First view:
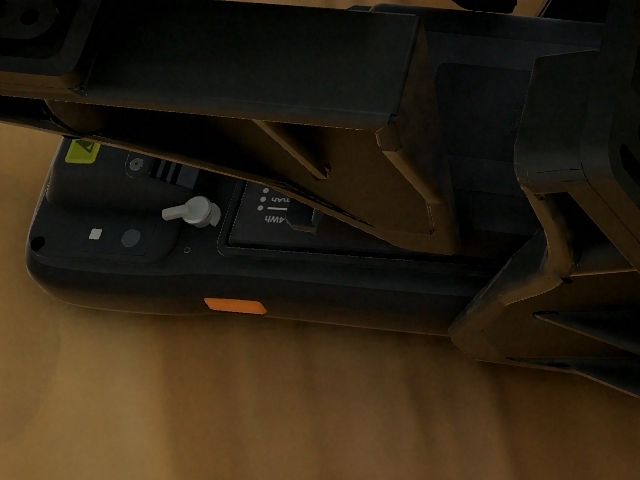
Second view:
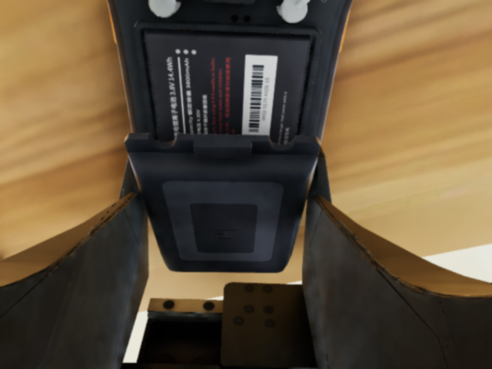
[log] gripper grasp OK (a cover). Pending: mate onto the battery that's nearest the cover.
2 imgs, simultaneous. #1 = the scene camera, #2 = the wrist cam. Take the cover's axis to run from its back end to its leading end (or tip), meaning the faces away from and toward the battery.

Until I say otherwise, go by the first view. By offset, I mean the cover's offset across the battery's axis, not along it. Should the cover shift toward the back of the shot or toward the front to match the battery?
Toward the back
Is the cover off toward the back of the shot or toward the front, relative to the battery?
Toward the front
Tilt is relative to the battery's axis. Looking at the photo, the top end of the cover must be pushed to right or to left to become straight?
left
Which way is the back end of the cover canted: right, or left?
It's canted right.
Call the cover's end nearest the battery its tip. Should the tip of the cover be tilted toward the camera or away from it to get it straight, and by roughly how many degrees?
Toward the camera, 4°
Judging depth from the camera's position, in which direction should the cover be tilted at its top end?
Away from the camera's position
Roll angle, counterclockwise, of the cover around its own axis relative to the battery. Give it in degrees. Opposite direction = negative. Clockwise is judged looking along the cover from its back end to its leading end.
+1
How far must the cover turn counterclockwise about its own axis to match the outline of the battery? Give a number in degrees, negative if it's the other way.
-1
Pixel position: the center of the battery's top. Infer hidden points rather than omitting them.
(399, 157)
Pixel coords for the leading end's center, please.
(519, 138)
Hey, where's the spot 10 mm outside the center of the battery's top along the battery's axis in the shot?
(388, 132)
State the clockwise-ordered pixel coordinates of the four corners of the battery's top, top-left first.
(283, 64), (578, 74), (535, 265), (224, 238)
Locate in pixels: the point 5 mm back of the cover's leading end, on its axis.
(518, 125)
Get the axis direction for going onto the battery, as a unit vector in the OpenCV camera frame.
[0.30, 0.51, 0.81]
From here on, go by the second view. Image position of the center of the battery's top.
(227, 134)
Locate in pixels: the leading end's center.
(225, 210)
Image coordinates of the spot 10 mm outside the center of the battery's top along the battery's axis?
(226, 153)
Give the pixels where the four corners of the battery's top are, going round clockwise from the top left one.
(143, 32), (314, 40), (285, 203), (166, 200)
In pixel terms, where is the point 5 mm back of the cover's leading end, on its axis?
(225, 222)
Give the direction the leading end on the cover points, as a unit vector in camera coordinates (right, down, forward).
[0.00, -0.82, 0.57]
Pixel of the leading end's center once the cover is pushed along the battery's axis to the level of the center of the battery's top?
(226, 191)
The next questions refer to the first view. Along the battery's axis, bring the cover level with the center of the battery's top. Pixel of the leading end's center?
(528, 165)
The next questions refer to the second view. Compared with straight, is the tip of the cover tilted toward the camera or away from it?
The tip is tilted 9° toward the camera.
